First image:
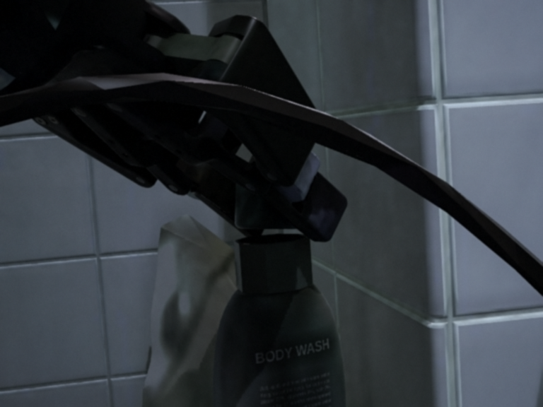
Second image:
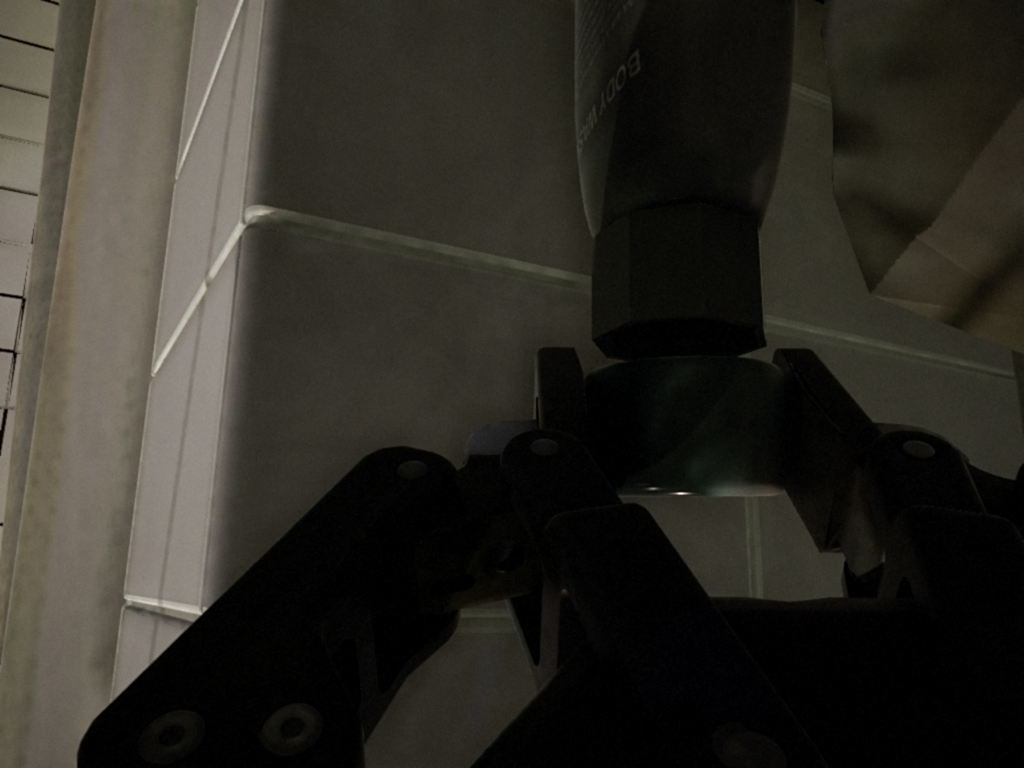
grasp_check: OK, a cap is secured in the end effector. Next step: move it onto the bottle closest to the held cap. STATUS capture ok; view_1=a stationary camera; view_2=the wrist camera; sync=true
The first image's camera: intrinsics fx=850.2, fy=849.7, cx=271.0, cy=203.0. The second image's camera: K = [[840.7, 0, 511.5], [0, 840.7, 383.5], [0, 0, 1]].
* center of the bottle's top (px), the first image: [270, 238]
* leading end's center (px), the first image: [278, 229]
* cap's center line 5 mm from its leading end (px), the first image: [279, 216]
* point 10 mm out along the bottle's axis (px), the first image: [269, 214]
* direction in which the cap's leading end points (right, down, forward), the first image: [-0.02, 1.00, -0.01]
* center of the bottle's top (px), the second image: [680, 343]
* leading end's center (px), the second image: [681, 368]
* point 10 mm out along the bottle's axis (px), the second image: [682, 398]
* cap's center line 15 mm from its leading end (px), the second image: [683, 450]
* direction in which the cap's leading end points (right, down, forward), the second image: [0.00, -0.99, 0.11]
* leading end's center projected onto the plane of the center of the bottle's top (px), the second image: [680, 352]
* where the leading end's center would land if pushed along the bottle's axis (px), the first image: [279, 236]

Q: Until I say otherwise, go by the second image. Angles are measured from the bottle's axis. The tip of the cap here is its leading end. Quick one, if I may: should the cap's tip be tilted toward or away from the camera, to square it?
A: Away

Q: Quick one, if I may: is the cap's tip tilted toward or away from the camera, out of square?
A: Toward

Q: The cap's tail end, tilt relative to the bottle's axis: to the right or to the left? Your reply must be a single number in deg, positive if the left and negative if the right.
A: 0

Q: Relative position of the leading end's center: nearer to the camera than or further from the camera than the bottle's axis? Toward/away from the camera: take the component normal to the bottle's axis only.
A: further

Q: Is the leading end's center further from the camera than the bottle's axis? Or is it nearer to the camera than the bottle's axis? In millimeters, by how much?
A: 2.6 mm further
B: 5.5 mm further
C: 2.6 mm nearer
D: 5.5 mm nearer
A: B
